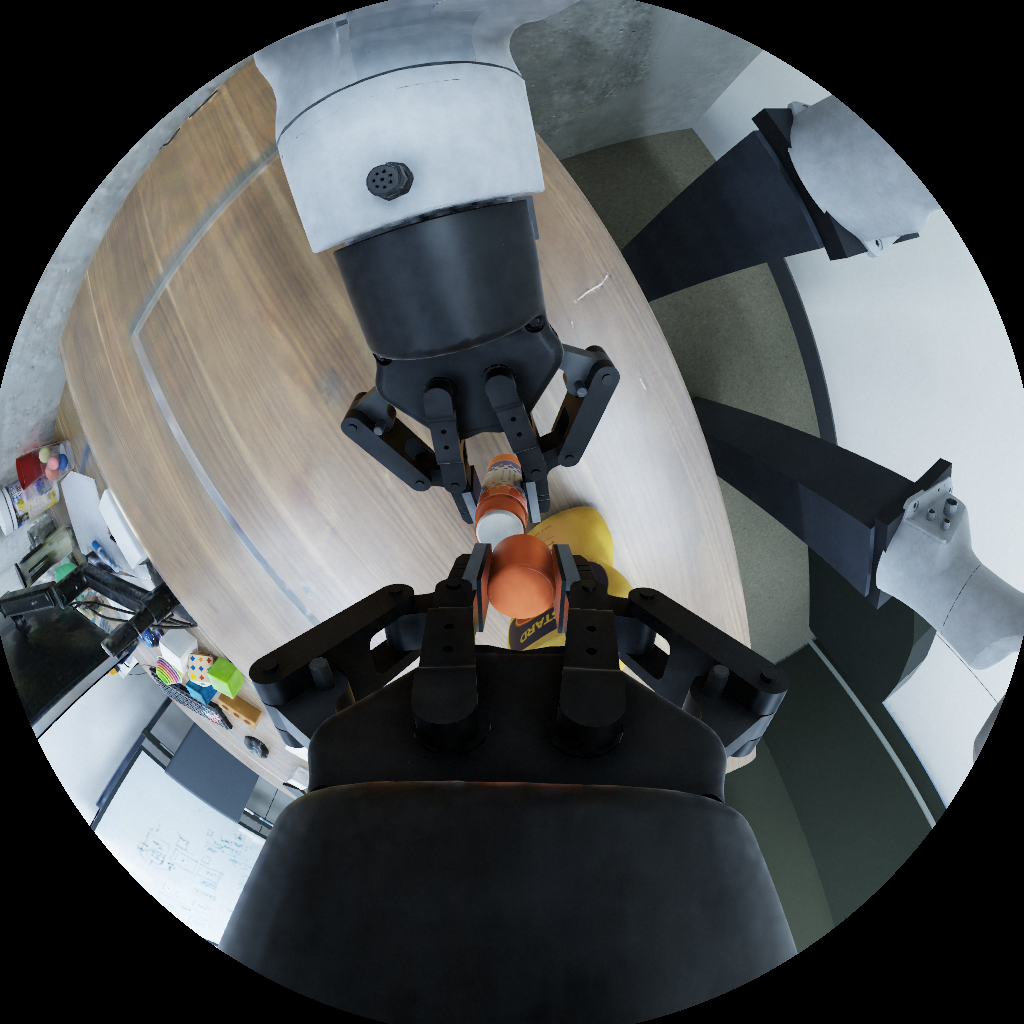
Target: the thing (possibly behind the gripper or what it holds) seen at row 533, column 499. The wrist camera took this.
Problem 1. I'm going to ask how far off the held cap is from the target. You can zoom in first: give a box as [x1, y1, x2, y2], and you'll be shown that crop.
[410, 450, 580, 620]
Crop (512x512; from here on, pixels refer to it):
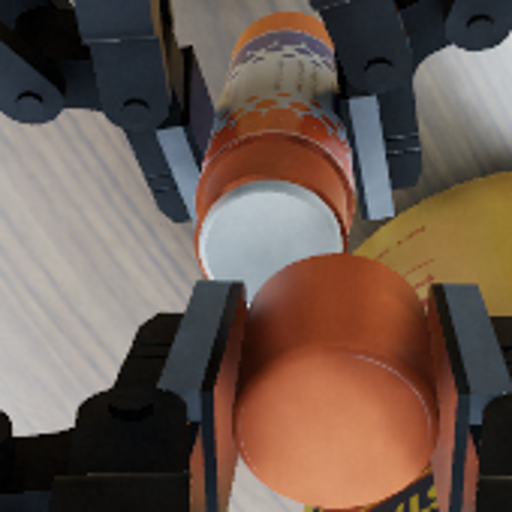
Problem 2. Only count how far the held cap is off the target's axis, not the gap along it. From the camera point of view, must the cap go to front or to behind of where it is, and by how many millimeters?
To front, 5 mm
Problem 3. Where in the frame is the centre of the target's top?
(269, 251)
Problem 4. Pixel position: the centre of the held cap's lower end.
(336, 334)
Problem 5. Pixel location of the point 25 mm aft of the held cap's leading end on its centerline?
(335, 436)
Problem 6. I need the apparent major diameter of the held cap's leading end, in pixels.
184 px
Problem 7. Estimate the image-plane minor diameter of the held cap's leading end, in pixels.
156 px
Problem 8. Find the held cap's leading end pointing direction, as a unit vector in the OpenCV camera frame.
[0.03, -0.41, 0.91]
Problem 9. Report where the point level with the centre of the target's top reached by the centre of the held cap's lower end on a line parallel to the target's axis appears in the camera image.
(336, 283)
